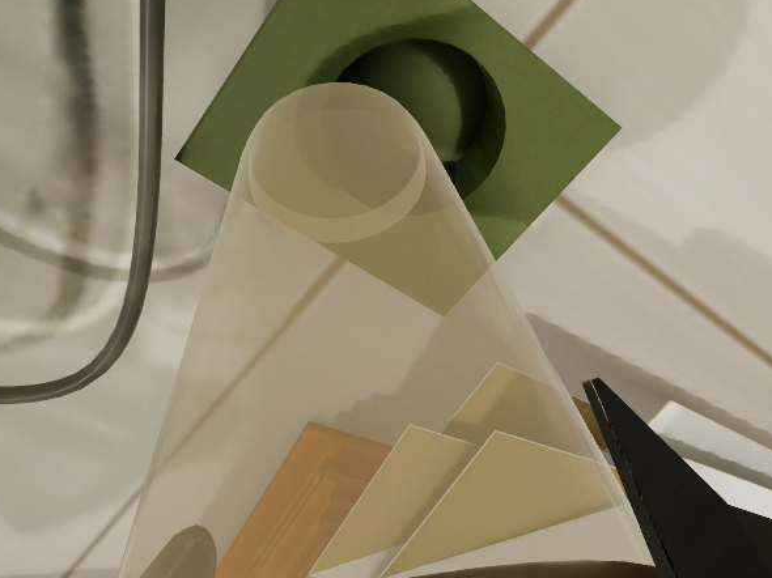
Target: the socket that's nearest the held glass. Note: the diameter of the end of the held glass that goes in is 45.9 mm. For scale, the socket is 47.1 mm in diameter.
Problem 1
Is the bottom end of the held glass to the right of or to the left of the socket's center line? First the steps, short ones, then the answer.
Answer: Leading end at (336, 156), socket at (413, 133)
Gap along the axis ≈ 14.5 mm
Pushed straight in, it lands at (337, 134)
Its miss has a component of 75.8 px left
Scale that way ≈ 3.98 px/mm
Offset = 75.8 / 3.98 = 19.0 mm
Answer: Left

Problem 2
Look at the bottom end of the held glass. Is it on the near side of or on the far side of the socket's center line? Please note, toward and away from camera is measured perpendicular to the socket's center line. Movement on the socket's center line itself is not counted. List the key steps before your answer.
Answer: Leading end at (336, 156), socket at (413, 133)
Gap along the axis ≈ 14.5 mm
Pushed straight in, it lands at (337, 134)
Its miss has a component of 8.6 px to the near side
Scale that way ≈ 3.76 px/mm
Offset = 8.6 / 3.76 = 2.3 mm
Answer: Near side

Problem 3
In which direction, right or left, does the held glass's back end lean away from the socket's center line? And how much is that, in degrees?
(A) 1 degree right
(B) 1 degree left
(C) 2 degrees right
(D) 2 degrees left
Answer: C

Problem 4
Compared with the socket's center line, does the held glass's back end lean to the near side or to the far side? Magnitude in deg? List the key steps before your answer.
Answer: If it were straight, the held glass would be seen about 22° from end-on
It's seen about 38° from end-on
Its back end leans 38 - 22 = 16° to the far side, so its leading end points to the near side
Answer: Far side, 16 degrees
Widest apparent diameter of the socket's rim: 187 px
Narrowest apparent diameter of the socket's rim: 175 px
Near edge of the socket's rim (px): (403, 38)
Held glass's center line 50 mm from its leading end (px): (358, 344)
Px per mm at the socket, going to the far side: 3.7
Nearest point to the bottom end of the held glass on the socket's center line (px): (420, 154)
